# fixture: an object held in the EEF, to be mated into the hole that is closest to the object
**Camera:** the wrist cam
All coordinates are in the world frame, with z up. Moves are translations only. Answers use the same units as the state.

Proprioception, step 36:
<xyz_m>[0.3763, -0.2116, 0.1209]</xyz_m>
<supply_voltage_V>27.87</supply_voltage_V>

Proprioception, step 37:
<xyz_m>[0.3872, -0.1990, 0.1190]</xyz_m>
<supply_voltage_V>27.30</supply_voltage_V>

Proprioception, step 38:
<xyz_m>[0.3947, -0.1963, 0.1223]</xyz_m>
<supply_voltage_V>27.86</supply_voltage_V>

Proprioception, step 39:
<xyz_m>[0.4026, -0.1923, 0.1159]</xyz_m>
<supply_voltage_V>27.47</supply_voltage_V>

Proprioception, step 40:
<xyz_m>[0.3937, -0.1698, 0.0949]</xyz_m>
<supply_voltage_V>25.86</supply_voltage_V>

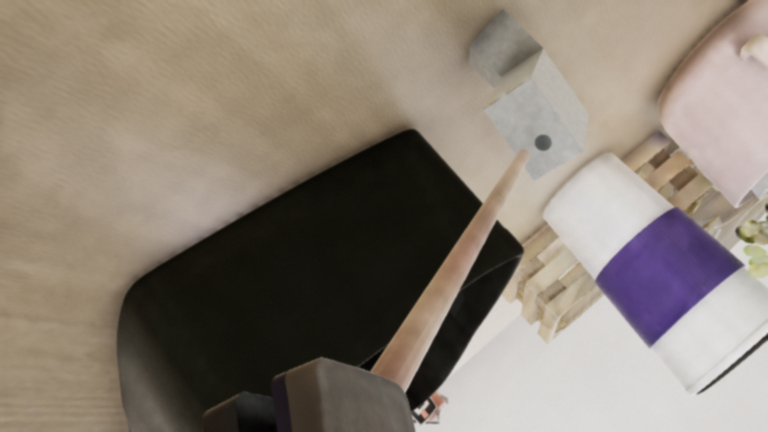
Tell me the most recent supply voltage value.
25.86 V

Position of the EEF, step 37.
[0.3872, -0.1990, 0.1190]
